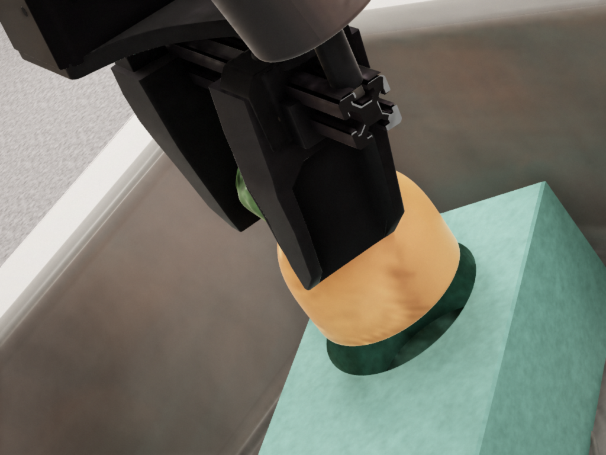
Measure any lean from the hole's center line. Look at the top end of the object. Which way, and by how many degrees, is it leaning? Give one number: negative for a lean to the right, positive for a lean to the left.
-4°

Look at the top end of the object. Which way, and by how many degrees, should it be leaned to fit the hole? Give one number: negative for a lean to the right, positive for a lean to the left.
+4°

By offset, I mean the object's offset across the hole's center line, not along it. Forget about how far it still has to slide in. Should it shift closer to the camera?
Yes
